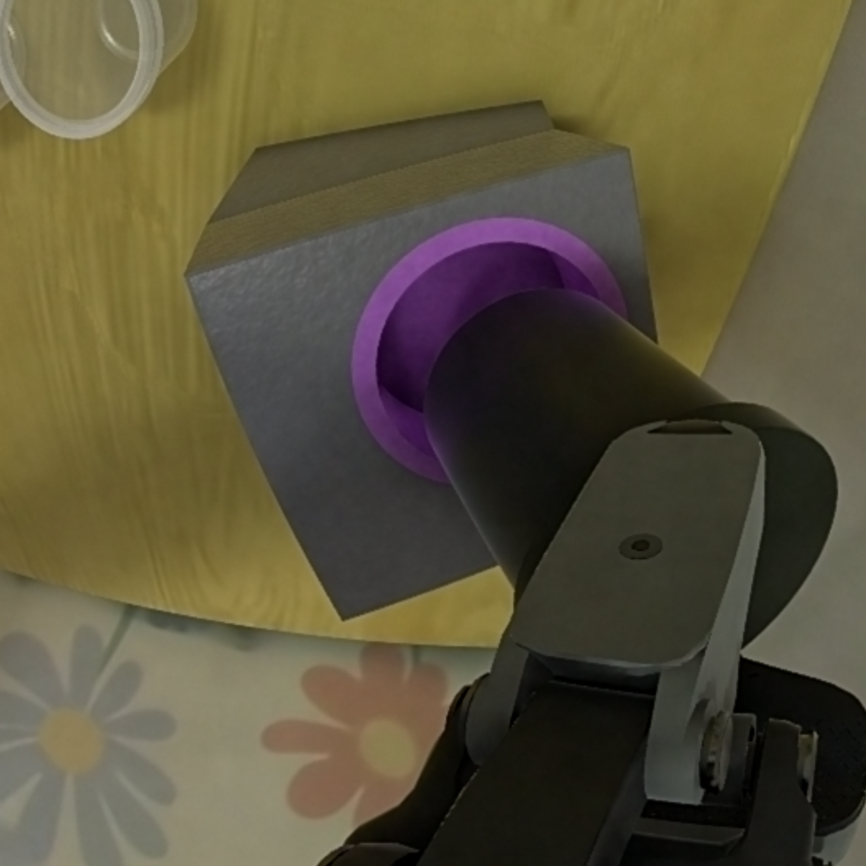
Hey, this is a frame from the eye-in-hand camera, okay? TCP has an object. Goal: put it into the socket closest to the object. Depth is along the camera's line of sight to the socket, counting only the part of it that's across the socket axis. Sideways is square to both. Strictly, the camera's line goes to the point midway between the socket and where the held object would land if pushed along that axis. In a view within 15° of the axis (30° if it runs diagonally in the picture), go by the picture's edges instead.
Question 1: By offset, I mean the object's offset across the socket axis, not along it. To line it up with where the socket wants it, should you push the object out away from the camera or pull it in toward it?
Pull in
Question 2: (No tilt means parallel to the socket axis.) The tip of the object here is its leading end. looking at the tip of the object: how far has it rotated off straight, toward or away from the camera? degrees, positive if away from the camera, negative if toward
-5°
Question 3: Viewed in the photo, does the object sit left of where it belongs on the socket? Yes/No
No
